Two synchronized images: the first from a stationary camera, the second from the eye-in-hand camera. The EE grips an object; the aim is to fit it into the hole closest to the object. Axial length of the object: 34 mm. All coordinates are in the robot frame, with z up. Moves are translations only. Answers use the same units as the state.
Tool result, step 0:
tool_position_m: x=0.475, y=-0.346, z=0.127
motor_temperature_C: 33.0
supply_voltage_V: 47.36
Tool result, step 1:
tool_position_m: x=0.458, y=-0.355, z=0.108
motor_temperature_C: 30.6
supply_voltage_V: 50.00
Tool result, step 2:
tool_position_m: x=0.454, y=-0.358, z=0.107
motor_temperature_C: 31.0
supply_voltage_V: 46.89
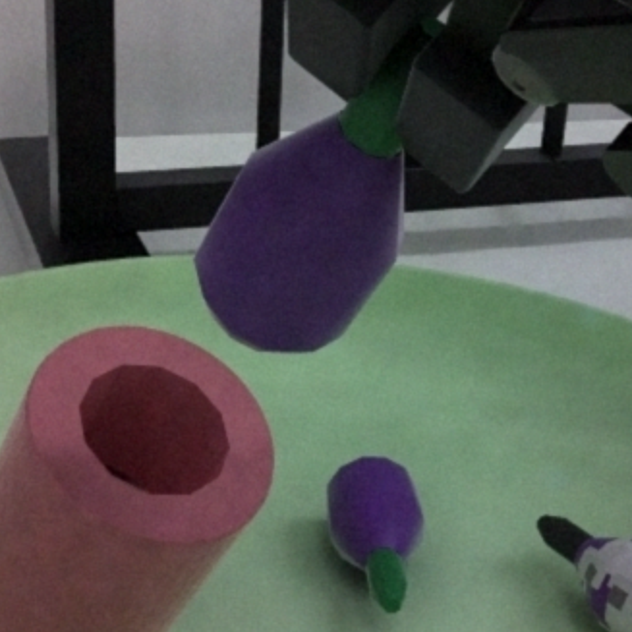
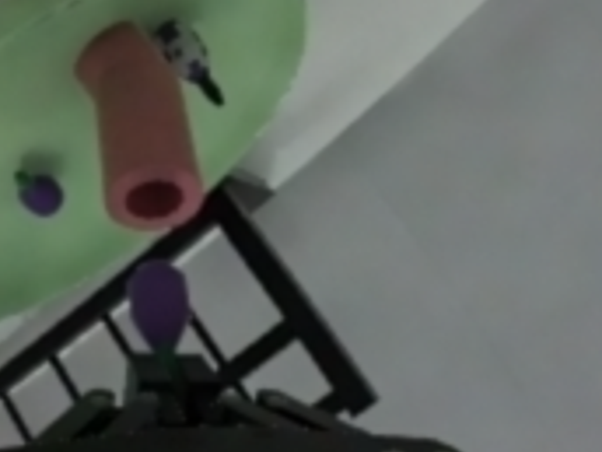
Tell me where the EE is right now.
x=0.454, y=-0.358, z=0.107
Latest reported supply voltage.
46.89 V
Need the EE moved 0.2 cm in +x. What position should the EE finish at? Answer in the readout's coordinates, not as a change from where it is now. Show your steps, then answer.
Now at x=0.454, y=-0.358, z=0.107
Move by x=0.002, y=0.000, z=0.000
x: 0.454 + 0.002 = 0.456
y: -0.358 + 0.000 = -0.358
z: 0.107 + 0.000 = 0.107
Final answer: x=0.456, y=-0.358, z=0.107
